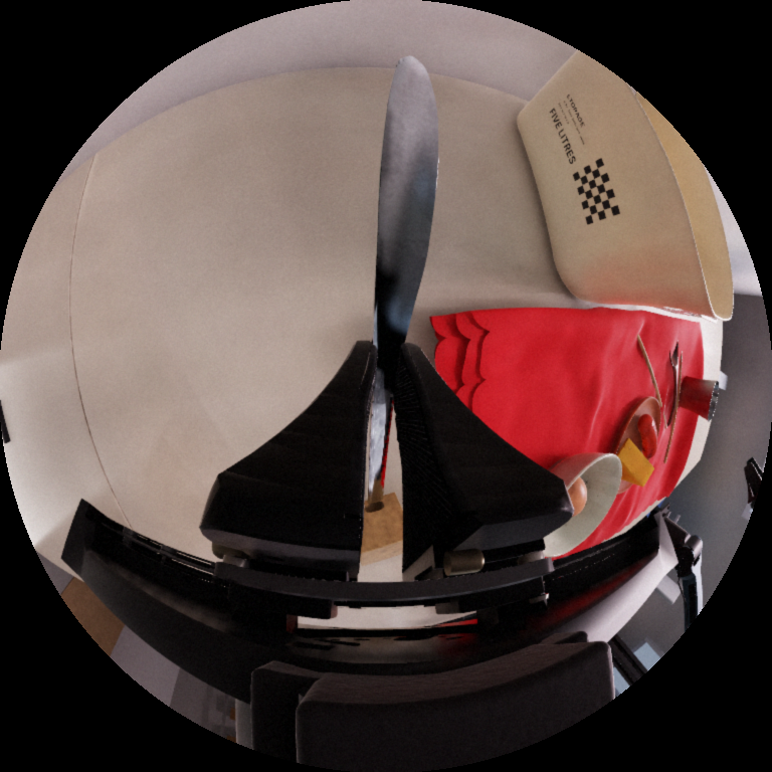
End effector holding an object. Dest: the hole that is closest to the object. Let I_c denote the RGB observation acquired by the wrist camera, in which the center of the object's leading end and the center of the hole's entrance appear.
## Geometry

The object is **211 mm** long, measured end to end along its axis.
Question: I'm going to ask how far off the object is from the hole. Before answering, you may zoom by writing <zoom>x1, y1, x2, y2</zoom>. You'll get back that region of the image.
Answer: <zoom>330, 460, 440, 570</zoom>
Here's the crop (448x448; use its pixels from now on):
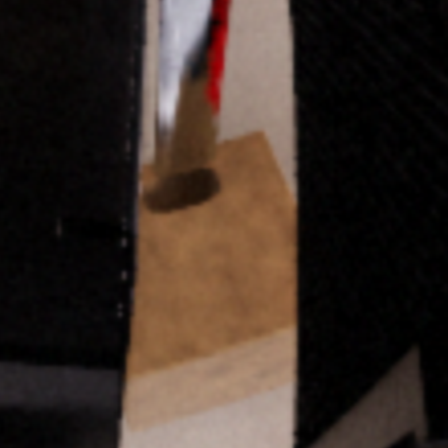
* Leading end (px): (182, 165)
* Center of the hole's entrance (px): (180, 189)
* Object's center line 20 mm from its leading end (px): (186, 108)
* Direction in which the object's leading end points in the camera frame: [-0.07, 0.76, 0.64]
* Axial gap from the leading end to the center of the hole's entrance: 13.8 mm
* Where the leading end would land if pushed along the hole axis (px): (180, 199)
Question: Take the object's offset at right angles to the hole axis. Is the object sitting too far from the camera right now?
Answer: No
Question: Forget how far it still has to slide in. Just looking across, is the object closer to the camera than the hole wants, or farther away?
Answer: closer
